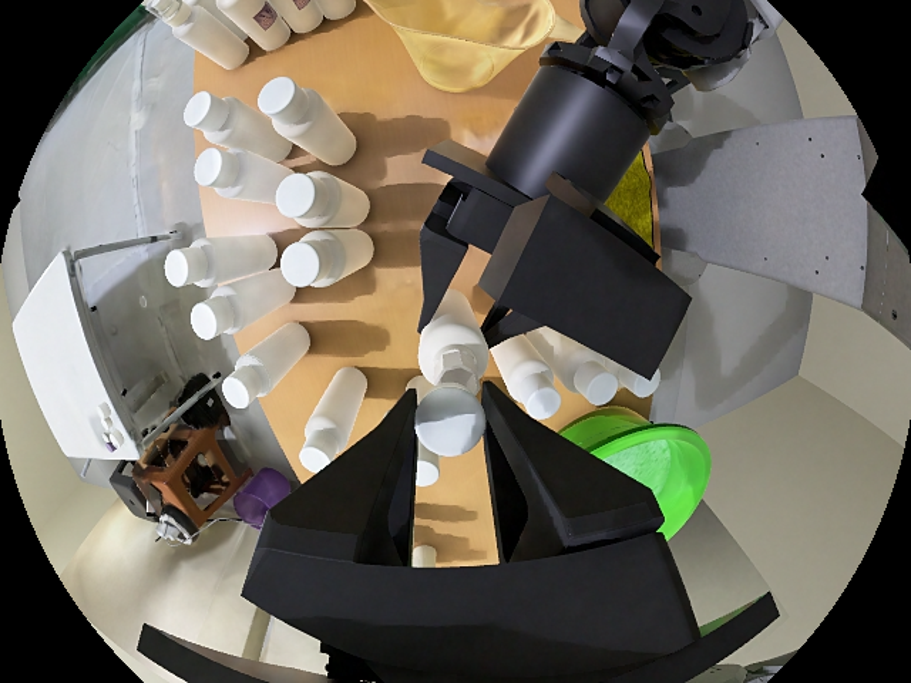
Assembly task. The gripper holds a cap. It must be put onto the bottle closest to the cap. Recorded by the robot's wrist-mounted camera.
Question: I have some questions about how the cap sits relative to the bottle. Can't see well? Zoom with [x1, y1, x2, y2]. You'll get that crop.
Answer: [350, 300, 530, 480]
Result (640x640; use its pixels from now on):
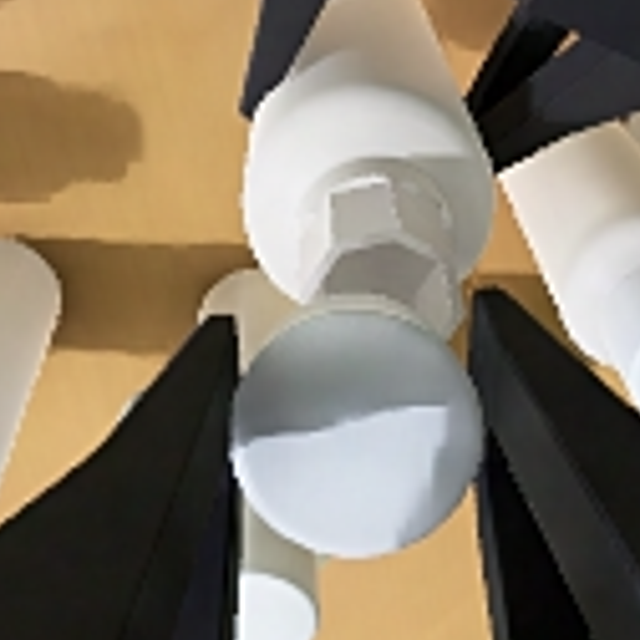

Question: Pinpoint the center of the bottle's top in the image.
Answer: [384, 305]

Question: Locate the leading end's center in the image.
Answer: [353, 401]

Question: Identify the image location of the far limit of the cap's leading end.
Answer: [367, 505]

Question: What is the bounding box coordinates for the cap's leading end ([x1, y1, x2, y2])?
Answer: [244, 292, 462, 506]

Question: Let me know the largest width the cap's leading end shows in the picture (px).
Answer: 219 px

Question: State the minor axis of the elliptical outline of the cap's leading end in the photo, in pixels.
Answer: 212 px

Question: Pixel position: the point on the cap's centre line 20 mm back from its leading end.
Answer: [356, 432]

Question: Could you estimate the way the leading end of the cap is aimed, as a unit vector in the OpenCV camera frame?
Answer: [-0.03, 0.07, 1.00]

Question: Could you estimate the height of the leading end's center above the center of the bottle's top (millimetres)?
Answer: 8 mm

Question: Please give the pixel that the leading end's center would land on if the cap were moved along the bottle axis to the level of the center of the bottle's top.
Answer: [350, 364]

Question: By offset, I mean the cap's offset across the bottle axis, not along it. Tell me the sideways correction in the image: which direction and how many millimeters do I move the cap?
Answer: Right, 5 mm

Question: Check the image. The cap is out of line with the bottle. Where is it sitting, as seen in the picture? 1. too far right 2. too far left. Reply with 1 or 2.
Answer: 2

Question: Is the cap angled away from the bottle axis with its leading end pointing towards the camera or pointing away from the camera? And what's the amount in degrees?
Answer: Away, 24°

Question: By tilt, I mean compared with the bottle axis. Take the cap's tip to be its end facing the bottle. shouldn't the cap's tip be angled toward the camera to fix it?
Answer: yes

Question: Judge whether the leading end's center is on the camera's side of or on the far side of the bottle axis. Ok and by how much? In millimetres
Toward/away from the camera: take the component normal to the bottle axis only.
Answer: Far side, 8 mm

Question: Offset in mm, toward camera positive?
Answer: -8 mm

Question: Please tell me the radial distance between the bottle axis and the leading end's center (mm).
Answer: 9 mm
